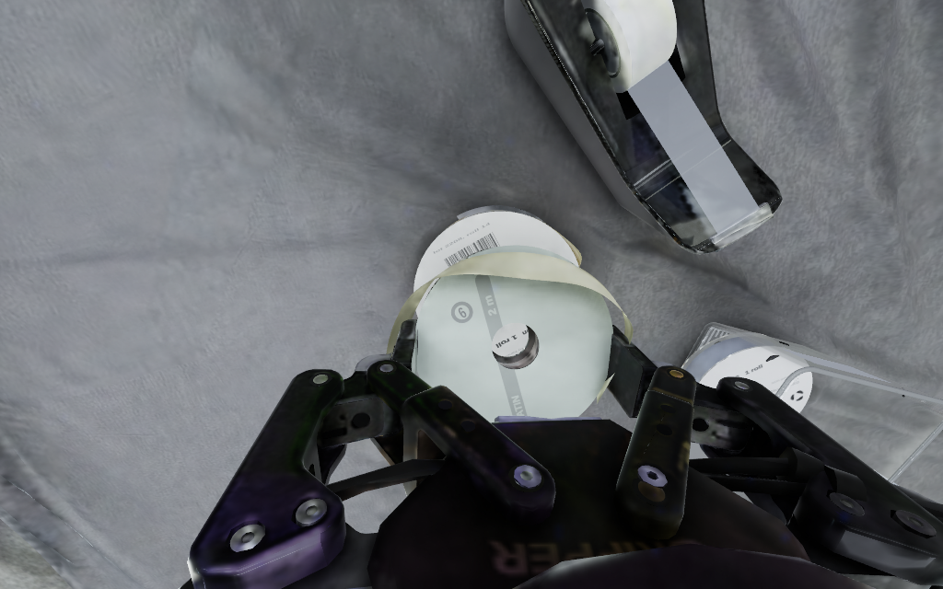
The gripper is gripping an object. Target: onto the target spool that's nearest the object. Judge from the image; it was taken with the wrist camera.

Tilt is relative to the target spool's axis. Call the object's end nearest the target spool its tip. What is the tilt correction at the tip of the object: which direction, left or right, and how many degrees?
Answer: Right, 5.7°
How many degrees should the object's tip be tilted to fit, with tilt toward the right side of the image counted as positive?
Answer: 5.7°
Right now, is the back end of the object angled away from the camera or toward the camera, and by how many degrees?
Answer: Toward the camera, 14.5 degrees
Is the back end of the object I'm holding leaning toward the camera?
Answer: Yes.
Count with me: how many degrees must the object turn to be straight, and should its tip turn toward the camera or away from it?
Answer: 14.5 degrees, toward the camera.
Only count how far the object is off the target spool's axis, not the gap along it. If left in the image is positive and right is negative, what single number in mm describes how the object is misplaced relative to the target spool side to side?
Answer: +0.9 mm
